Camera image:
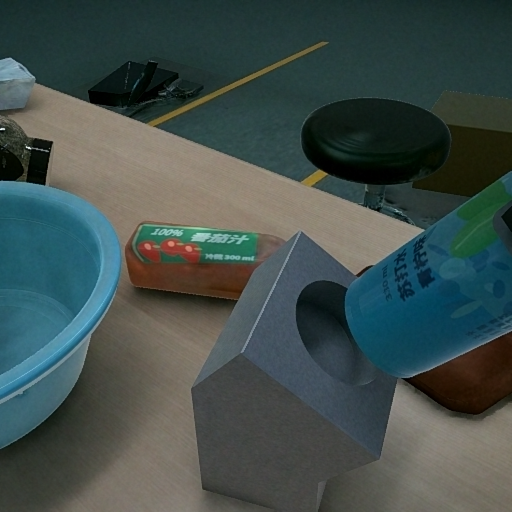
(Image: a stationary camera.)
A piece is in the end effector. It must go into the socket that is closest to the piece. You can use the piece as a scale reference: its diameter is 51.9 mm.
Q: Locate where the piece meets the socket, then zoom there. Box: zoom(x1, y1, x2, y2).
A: zoom(210, 150, 510, 450)
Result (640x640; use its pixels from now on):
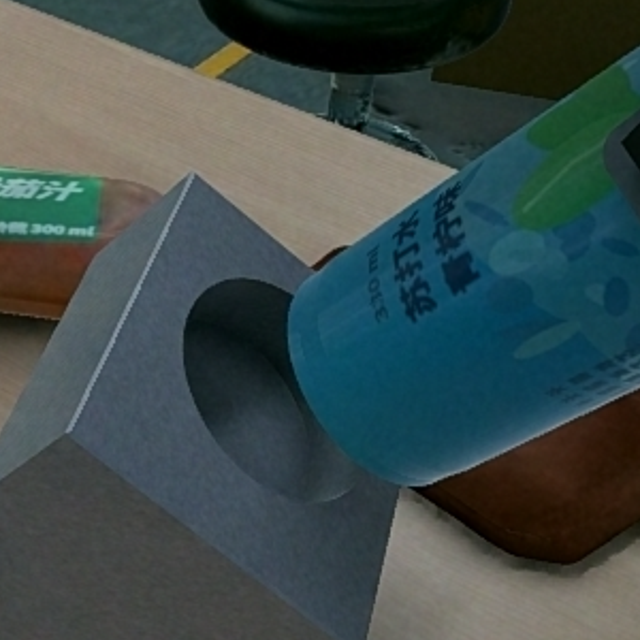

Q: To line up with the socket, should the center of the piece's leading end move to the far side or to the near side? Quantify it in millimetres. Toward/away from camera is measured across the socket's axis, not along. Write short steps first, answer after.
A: Leading end at (376, 374), socket at (280, 385)
Gap along the axis ≈ 25.0 mm
Pushed straight in, it lands at (301, 419)
Its miss has a component of 0.0 px to the far side
Scale that way ≈ 2.84 px/mm
Offset = 0.0 / 2.84 = 0.0 mm
=> 0.0 mm

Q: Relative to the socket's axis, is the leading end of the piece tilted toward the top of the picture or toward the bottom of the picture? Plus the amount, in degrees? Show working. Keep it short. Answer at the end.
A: Leading end at (376, 374)
50 mm back along its center line: (560, 267)
If it were straight, that would be at (558, 266)
The difference has a component of 2.3 px toward the bottom of the picture
At about 5.37 px/mm, that's 2.3 / 5.37 = 0.4 mm
Its rear end leans asin(0.4 / 50) = 0° that way
=> 0 degrees

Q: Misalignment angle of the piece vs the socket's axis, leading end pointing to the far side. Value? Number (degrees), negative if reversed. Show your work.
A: Leading end at (376, 374)
50 mm back along its center line: (560, 267)
If it were straight, that would be at (558, 266)
The difference has a component of 0.6 px to the far side
At about 2.57 px/mm, that's 0.6 / 2.57 = 0.2 mm
Its rear end leans asin(0.2 / 50) = 0° that way
=> 0
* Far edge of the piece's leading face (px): (432, 338)
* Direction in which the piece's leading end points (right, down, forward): [-0.55, 0.48, 0.68]
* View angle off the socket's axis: 49 degrees
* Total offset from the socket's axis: 8.9 mm
